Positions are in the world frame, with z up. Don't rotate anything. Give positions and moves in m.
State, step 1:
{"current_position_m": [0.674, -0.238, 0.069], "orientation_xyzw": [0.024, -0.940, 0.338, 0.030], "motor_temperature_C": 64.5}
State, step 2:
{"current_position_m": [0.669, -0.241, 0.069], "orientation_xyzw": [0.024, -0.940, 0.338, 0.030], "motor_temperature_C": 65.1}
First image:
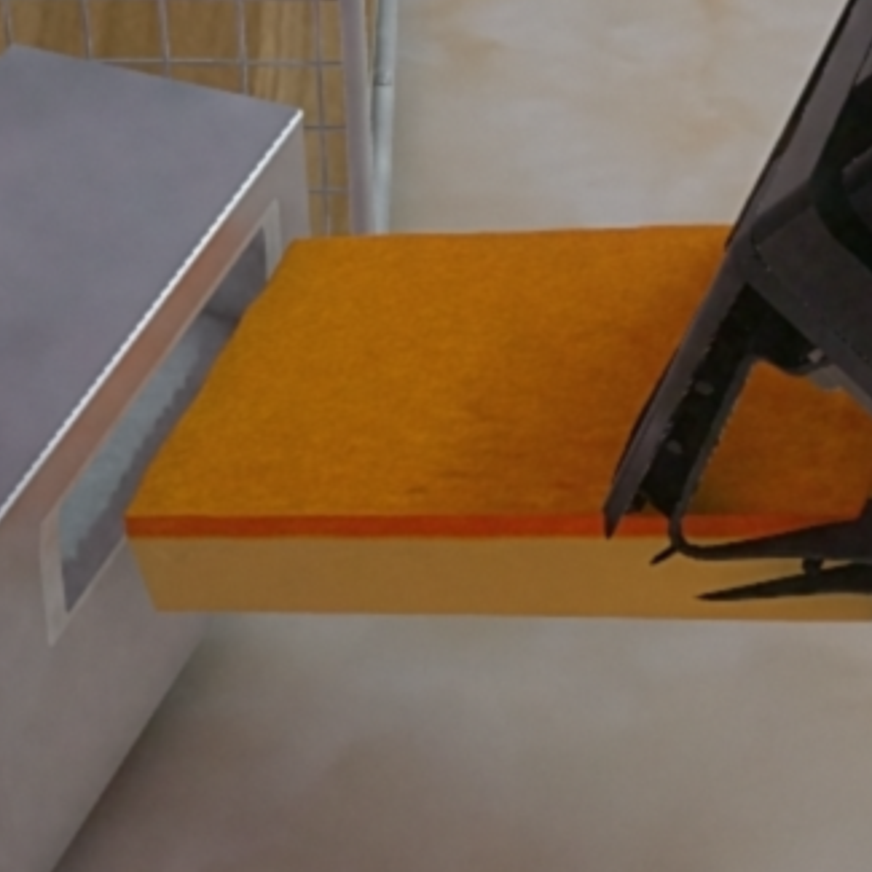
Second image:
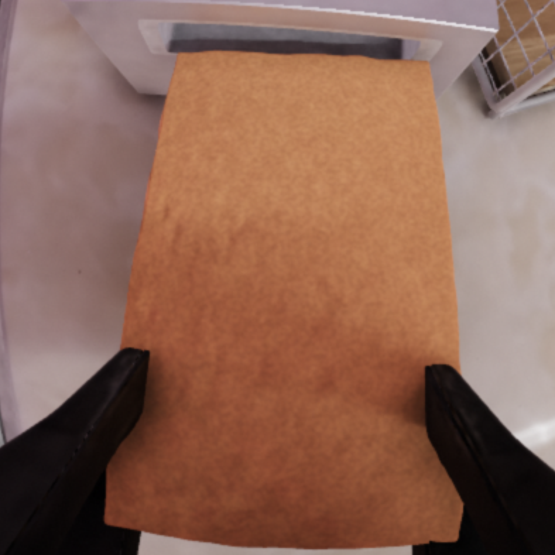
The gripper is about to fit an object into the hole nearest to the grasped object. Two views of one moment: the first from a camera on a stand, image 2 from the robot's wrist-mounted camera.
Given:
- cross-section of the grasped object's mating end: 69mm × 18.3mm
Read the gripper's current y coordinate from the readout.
-0.241 m

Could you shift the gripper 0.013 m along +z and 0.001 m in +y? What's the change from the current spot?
[0.000, 0.001, 0.013]
